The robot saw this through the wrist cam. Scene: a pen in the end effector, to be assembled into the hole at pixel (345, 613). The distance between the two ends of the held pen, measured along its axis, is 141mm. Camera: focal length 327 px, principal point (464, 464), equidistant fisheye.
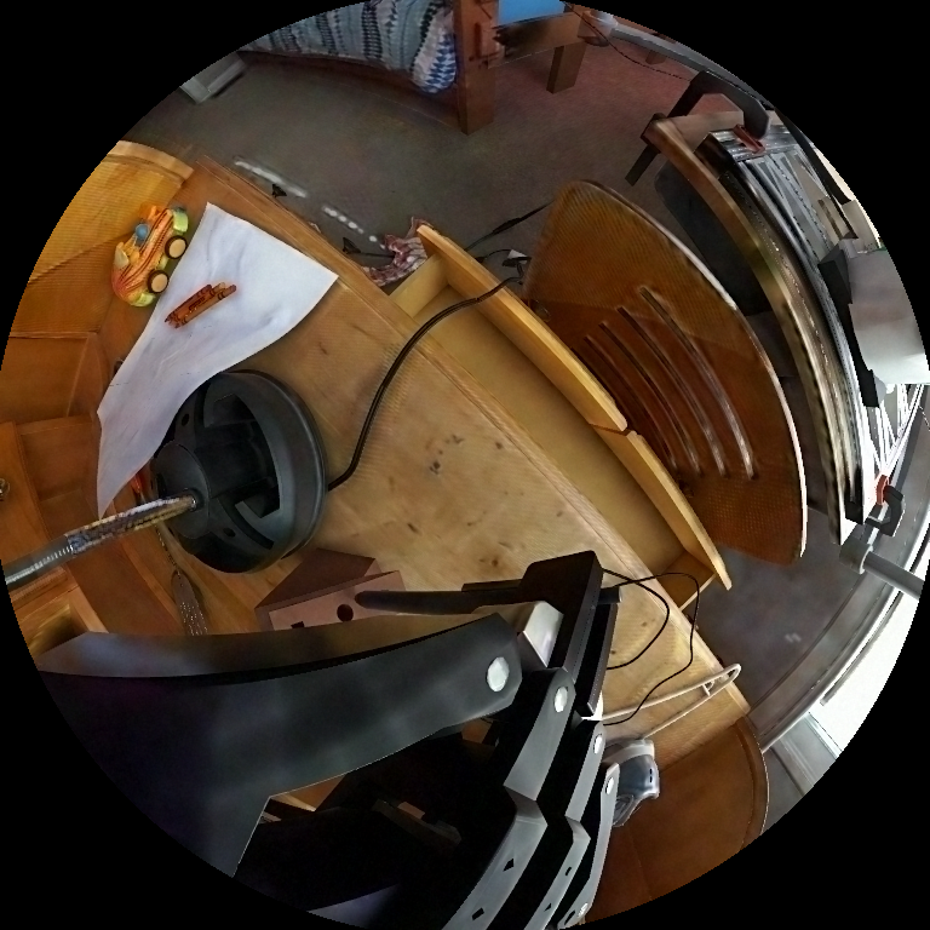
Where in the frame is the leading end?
(356, 598)
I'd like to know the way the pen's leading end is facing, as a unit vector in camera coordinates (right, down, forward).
[-0.73, 0.28, 0.63]
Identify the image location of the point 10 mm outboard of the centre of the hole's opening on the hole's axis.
(352, 613)
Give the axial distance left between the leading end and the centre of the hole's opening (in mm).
2.9 mm
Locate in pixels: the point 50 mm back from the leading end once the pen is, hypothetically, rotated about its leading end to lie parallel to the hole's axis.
(406, 595)
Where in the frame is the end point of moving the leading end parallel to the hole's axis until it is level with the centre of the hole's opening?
(354, 598)
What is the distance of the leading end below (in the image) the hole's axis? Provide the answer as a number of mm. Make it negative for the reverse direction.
-8.4
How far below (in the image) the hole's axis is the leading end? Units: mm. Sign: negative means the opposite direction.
-8.4
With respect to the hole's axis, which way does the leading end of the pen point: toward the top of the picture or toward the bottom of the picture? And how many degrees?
up, 3.8°
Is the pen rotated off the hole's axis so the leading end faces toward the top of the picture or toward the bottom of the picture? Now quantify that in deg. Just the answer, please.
up, 3.8°
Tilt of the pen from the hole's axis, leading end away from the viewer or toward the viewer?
toward
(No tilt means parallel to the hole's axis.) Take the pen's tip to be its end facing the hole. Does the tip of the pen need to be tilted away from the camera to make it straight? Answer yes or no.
yes
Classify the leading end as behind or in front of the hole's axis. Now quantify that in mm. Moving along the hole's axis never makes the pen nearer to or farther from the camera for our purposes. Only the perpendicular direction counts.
behind, 6.0 mm
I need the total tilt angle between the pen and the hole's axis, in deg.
4.2°
